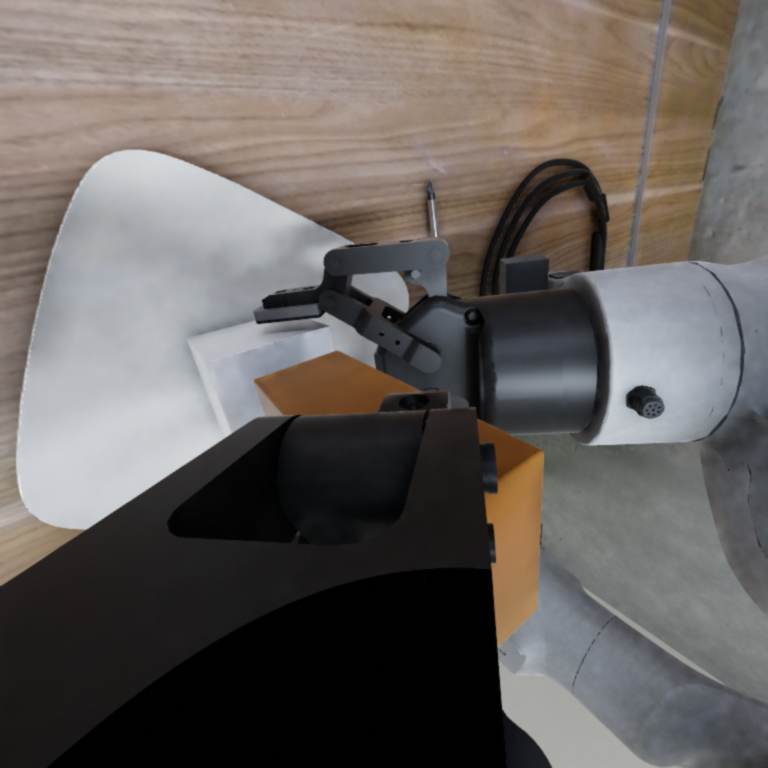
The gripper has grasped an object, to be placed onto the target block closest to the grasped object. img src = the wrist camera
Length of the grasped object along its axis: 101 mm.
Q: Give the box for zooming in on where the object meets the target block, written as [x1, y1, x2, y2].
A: [110, 270, 420, 580]
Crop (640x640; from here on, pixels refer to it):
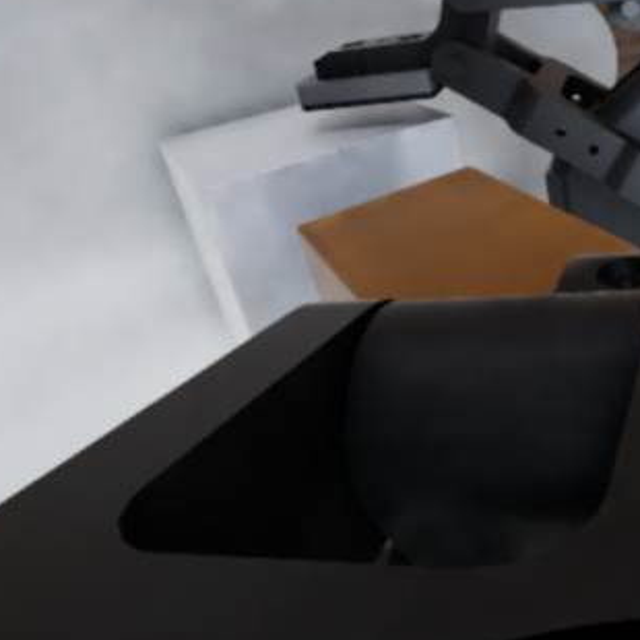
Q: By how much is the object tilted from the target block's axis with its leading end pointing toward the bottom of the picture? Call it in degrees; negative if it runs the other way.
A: -0.5
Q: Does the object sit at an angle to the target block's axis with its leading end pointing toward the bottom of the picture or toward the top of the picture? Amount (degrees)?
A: Up, 0.5°
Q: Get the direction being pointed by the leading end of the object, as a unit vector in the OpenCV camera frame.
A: [-0.54, -0.29, 0.79]
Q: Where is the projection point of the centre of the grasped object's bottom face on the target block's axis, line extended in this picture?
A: [439, 323]
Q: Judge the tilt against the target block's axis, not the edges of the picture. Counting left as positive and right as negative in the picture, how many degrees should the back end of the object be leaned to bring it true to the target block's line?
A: -2.3°
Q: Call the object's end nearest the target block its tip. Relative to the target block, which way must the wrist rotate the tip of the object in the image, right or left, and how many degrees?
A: Left, 2.3 degrees
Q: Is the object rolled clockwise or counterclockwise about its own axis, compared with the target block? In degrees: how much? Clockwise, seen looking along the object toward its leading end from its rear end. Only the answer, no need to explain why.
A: Counterclockwise, 1.3°
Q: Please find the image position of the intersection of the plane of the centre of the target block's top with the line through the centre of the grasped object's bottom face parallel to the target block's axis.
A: [351, 252]
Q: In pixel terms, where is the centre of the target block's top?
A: [369, 265]
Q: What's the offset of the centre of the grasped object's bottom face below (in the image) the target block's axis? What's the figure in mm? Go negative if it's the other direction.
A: -4.7
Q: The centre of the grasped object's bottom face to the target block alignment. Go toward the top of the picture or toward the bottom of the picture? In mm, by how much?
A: Down, 4.7 mm
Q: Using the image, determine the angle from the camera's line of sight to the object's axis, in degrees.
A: 31.8°
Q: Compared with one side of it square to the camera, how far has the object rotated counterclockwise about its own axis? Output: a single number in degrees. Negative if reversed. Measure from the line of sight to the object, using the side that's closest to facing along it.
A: -26.1
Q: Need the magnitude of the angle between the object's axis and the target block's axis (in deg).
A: 2.3°
